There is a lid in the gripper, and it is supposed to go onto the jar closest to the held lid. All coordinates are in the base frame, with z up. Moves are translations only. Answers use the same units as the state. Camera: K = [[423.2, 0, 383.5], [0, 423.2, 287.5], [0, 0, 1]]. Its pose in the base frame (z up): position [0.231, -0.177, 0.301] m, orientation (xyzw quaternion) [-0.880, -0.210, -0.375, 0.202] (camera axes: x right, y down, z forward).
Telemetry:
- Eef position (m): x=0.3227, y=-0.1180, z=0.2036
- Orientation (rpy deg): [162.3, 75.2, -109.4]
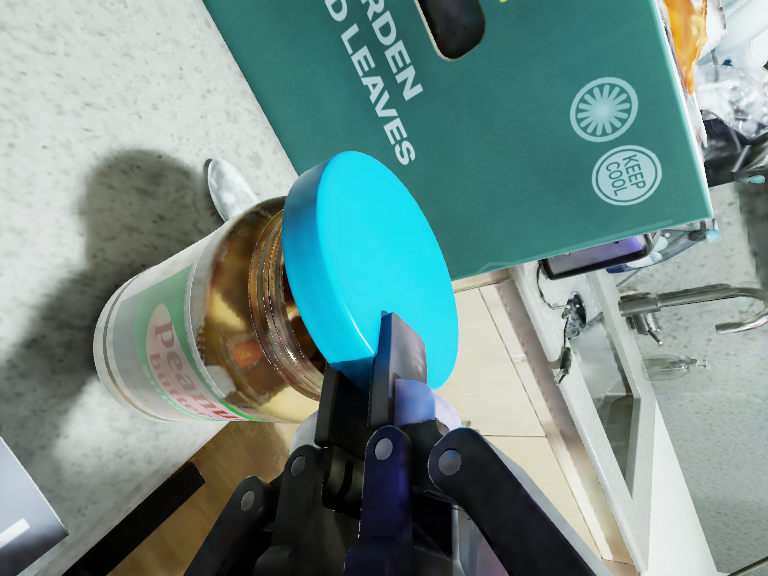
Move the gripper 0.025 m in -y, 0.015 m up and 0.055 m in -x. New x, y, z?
x=0.2677, y=-0.1430, z=0.2186
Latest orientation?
[162.3, 75.2, -109.4]
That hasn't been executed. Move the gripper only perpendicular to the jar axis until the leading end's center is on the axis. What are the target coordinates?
x=0.3300, y=-0.1161, z=0.2036
